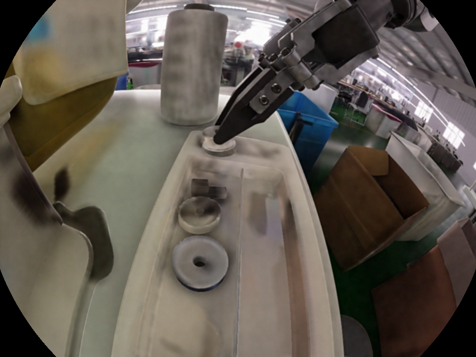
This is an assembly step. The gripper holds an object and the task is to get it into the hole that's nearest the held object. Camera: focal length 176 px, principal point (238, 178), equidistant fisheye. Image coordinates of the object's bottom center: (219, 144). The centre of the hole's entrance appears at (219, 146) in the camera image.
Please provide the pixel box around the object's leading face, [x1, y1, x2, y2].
[202, 137, 235, 151]
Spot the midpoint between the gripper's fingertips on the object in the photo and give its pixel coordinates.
(215, 136)
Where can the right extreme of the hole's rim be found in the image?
(236, 149)
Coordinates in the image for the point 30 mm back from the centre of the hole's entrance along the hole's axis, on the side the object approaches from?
(224, 111)
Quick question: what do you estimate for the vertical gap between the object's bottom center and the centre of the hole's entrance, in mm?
4 mm
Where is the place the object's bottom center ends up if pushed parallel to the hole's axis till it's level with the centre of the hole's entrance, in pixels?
(218, 147)
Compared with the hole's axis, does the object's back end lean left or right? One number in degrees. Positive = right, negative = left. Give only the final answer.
-7.5
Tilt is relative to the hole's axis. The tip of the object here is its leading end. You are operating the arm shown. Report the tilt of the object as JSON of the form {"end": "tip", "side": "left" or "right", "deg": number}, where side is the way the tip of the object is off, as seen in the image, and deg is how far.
{"end": "tip", "side": "right", "deg": 7.5}
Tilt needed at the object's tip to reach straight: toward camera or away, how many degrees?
Away, 5.3°
